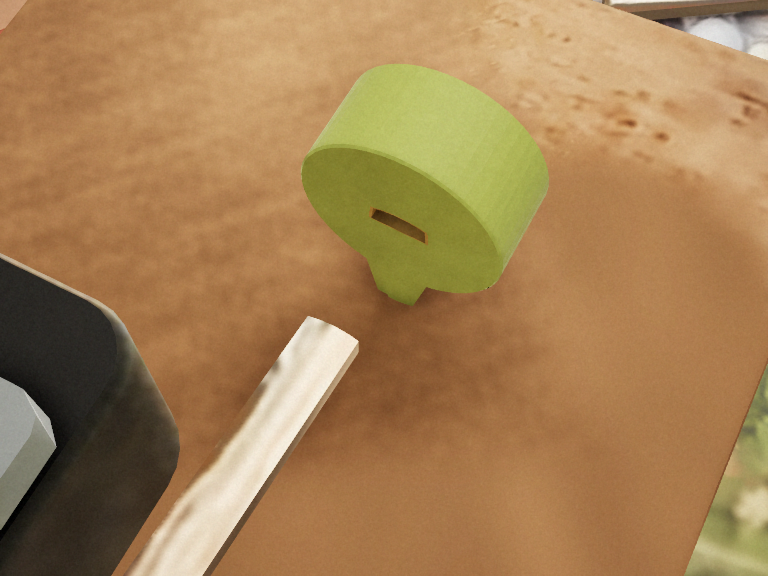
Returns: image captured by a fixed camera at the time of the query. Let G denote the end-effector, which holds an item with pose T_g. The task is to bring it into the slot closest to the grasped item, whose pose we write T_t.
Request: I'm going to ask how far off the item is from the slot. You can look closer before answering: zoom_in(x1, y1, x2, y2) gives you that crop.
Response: zoom_in(170, 80, 620, 530)
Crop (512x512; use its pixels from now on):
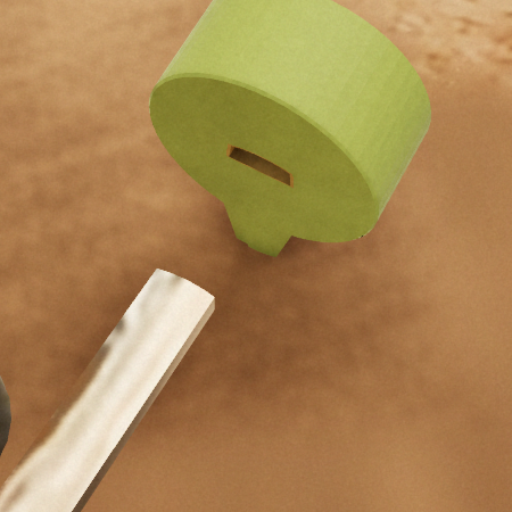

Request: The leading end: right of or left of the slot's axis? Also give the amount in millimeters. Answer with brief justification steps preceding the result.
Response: Leading end at (185, 287), slot at (259, 164)
Gap along the axis ≈ 29.9 mm
Pushed straight in, it lands at (260, 164)
Its miss has a component of 0.7 px right
Scale that way ≈ 5.12 px/mm
Offset = 0.7 / 5.12 = 0.1 mm
Final answer: 0.1 mm right

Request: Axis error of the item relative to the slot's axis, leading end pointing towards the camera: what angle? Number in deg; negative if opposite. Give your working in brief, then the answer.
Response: If it were straight, the item would be seen about 70° from end-on
It's seen about 59° from end-on
Its rear end leans 70 - 59 = 11° closer to the camera, so its leading end points farther from the camera
Final answer: -11

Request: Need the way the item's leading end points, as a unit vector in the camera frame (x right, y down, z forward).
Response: [0.46, -0.69, 0.56]
